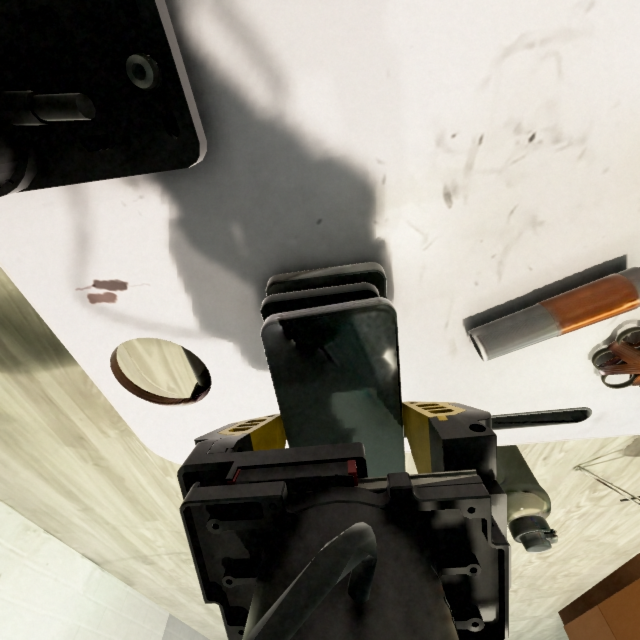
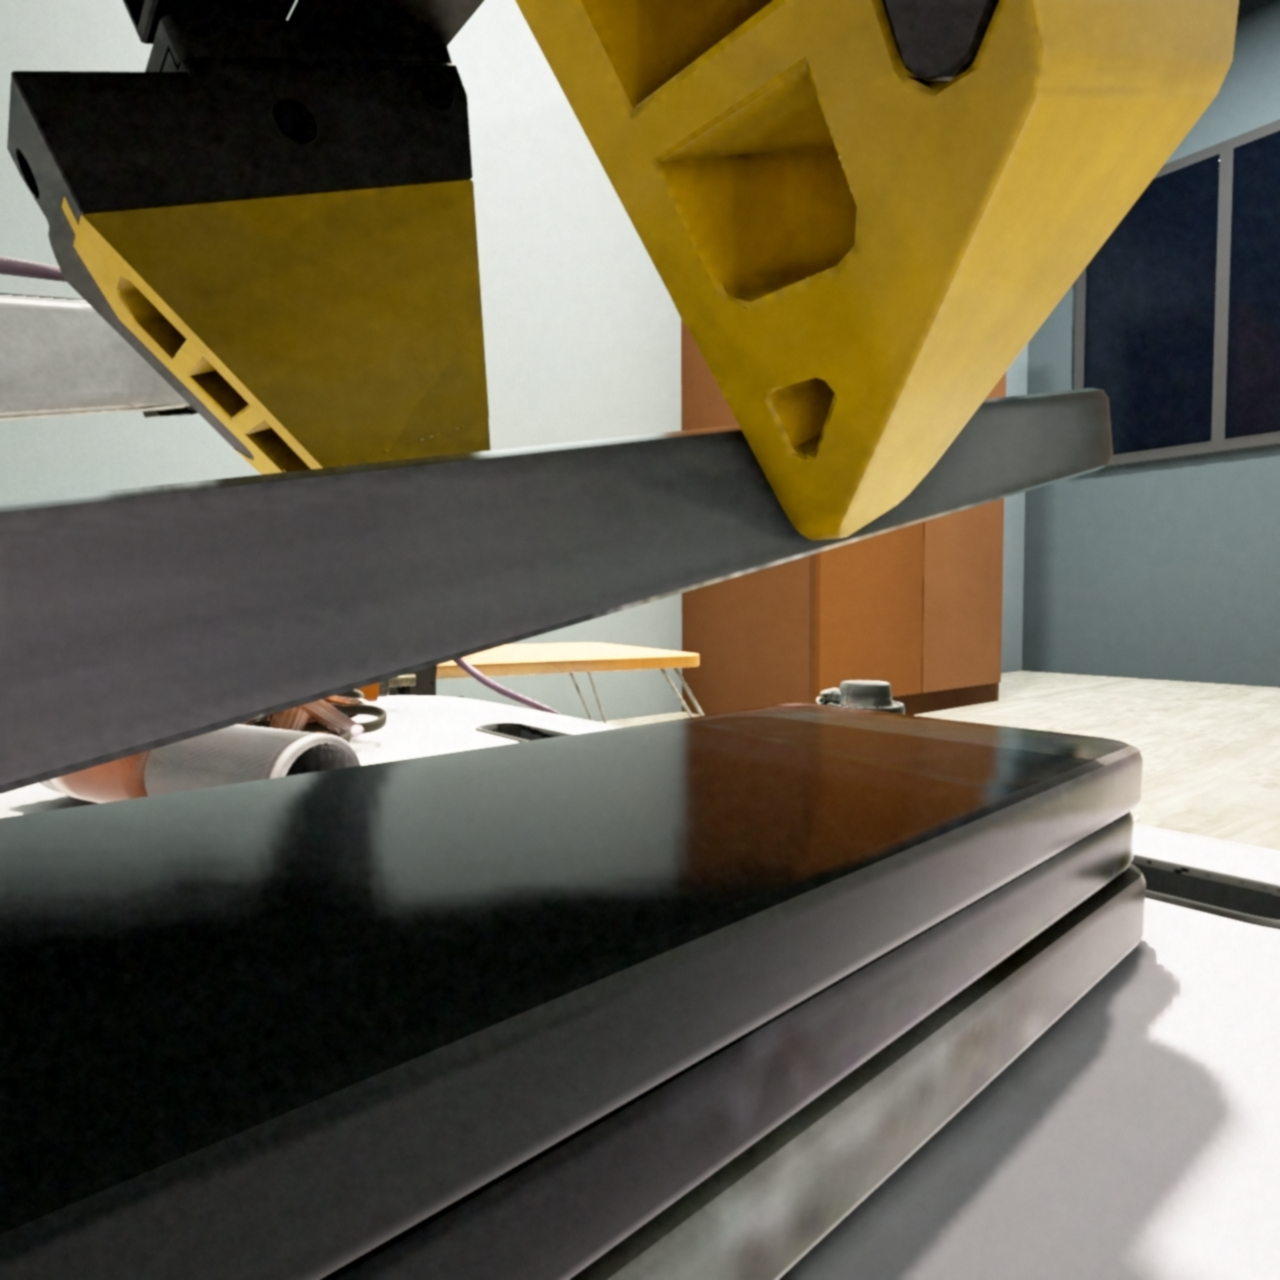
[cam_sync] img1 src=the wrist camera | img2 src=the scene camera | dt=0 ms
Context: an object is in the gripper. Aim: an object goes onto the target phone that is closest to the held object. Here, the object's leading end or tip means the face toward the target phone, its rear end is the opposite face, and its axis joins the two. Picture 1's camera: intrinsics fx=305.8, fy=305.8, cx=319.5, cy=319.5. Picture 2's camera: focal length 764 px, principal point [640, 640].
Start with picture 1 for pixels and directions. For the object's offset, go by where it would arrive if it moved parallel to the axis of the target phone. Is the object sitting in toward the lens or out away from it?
in
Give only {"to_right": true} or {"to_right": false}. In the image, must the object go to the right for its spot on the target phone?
{"to_right": false}
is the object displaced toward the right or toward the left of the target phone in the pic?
toward the right
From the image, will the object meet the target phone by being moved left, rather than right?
Yes
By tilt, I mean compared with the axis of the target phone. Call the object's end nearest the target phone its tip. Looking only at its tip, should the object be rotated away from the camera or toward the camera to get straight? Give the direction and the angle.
Toward the camera, 12.4°
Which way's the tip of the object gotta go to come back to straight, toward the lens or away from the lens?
Toward
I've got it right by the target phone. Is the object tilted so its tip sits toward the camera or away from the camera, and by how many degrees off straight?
Tip away from the camera, 12.4°
